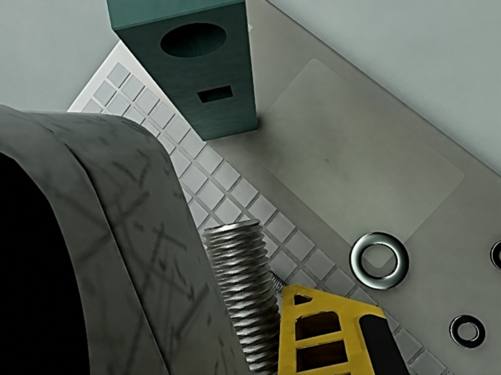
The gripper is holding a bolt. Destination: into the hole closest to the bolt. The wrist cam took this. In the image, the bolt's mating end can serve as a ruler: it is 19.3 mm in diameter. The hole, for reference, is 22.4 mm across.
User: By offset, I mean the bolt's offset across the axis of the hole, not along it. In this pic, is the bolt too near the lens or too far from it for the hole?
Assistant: Too near
